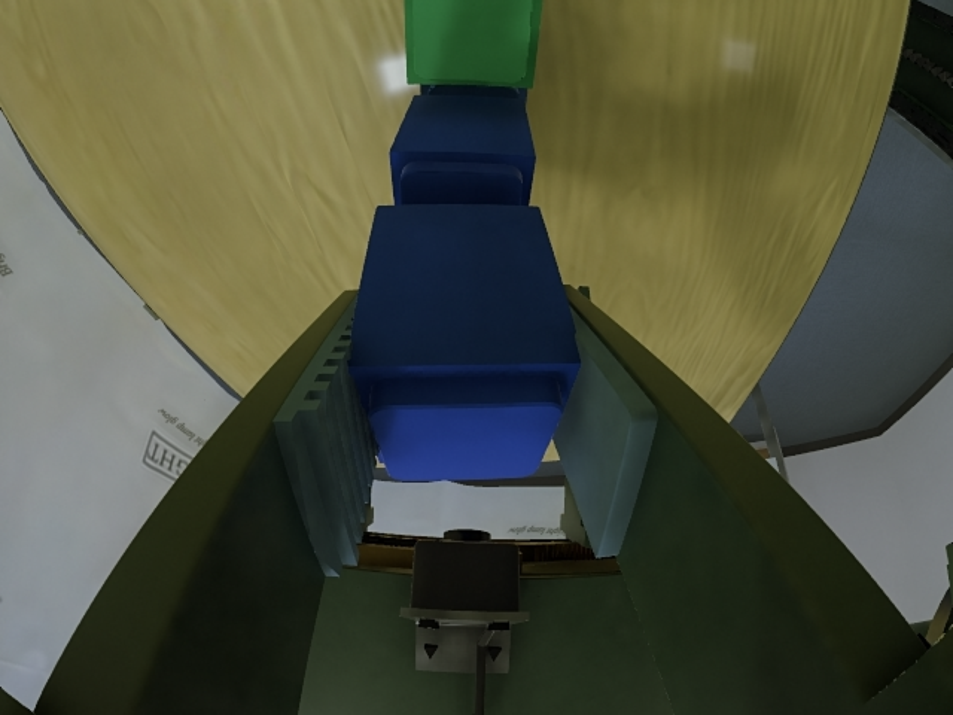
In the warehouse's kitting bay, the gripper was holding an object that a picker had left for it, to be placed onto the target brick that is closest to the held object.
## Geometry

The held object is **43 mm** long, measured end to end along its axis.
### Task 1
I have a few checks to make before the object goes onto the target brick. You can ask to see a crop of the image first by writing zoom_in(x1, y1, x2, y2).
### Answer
zoom_in(170, 10, 650, 490)
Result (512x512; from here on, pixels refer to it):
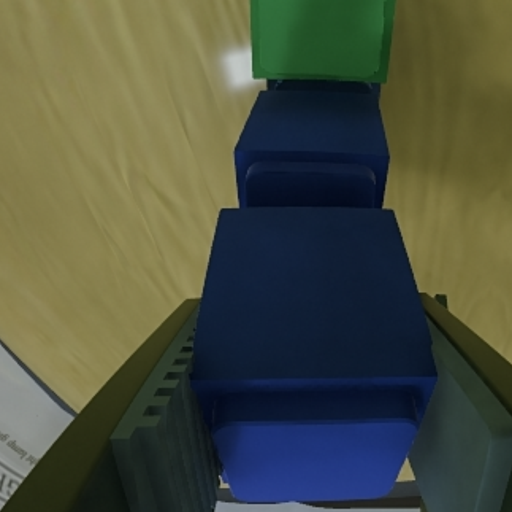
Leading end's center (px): [305, 272]
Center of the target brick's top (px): [308, 226]
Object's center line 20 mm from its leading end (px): [308, 346]
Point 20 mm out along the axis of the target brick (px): [303, 290]
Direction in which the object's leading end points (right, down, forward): [-0.06, -0.79, 0.60]
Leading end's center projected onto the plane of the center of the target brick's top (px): [308, 240]
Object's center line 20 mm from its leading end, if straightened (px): [299, 349]
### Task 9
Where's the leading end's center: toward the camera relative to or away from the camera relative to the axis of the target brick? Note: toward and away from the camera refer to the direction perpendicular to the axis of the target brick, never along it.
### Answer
Away
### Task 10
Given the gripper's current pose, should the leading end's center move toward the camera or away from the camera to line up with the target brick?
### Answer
Toward
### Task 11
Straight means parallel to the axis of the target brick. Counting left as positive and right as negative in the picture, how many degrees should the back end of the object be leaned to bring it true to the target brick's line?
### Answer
4°
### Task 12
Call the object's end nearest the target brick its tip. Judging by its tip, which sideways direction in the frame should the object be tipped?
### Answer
Right
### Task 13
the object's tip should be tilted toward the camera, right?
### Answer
yes
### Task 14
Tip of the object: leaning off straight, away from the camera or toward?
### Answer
Away
